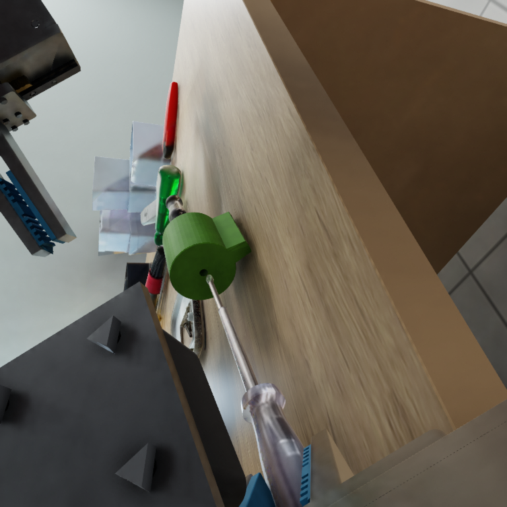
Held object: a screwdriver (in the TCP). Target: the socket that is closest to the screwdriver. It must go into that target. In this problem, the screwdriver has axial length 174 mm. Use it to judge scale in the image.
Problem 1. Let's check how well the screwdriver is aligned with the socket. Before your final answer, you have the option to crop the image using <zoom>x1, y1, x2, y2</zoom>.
<zoom>160, 210, 260, 310</zoom>
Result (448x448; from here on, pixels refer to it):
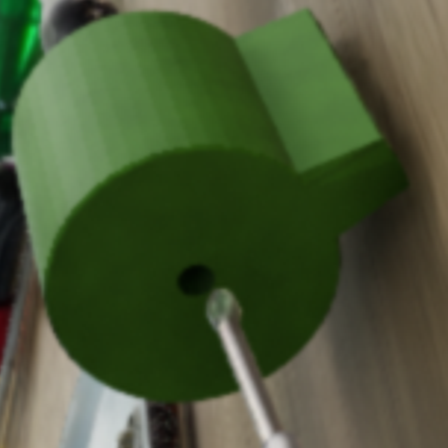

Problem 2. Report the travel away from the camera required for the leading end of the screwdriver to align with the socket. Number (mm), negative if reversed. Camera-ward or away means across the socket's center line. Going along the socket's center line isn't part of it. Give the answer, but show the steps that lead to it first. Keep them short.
Leading end at (219, 298), socket at (196, 280)
Gap along the axis ≈ 11.9 mm
Pushed straight in, it lands at (203, 252)
Its miss has a component of 24.4 px towards the camera
Scale that way ≈ 6.23 px/mm
Offset = 24.4 / 6.23 = 3.9 mm
Answer: +3.9

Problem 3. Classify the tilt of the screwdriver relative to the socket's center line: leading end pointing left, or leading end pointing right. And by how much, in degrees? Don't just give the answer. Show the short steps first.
Leading end at (219, 298)
20 mm back along its center line: (253, 386)
If it were straight, that would be at (250, 385)
The difference has a component of 2.4 px right
At about 8.34 px/mm, that's 2.4 / 8.34 = 0.3 mm
Its rear end leans asin(0.3 / 20) = 1° that way, so its leading end points left
Answer: Left, 1 deg

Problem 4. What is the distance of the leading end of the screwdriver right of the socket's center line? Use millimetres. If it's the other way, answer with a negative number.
+2.1
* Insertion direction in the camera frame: [-0.28, -0.48, 0.83]
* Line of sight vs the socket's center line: 33 deg
